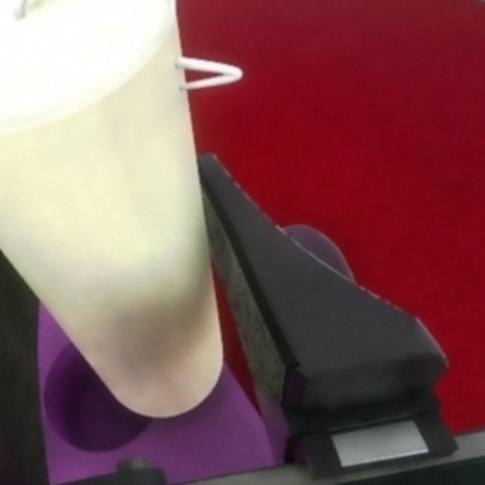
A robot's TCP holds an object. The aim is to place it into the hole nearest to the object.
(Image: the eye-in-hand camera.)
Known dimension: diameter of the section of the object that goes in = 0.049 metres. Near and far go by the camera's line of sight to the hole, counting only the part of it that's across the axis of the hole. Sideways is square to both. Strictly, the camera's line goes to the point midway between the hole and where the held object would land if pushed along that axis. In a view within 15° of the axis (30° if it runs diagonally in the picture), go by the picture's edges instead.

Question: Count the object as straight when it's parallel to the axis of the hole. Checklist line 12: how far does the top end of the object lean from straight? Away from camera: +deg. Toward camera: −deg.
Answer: -3°

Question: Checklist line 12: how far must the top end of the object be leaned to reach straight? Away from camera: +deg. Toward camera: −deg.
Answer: 3°

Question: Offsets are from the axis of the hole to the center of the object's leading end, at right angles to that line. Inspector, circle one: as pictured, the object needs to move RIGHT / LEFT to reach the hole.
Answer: Left

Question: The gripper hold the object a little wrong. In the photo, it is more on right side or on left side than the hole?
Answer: Right side

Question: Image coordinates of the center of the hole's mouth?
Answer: (102, 384)

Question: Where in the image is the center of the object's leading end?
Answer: (161, 354)

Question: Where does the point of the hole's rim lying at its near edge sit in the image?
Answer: (130, 442)

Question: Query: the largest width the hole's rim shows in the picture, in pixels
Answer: 129 px

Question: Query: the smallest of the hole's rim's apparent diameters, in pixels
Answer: 114 px

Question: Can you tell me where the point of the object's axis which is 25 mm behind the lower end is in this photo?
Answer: (151, 329)

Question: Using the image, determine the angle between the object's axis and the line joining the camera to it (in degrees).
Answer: 22°

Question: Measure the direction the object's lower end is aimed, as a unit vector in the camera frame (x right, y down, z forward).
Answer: [0.21, 0.61, 0.77]

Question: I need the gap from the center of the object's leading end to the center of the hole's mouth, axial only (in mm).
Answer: 4.5 mm

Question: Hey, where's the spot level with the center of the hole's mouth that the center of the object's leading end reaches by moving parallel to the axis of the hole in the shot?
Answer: (163, 358)

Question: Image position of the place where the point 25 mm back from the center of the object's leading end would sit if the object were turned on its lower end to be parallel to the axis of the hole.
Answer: (149, 325)
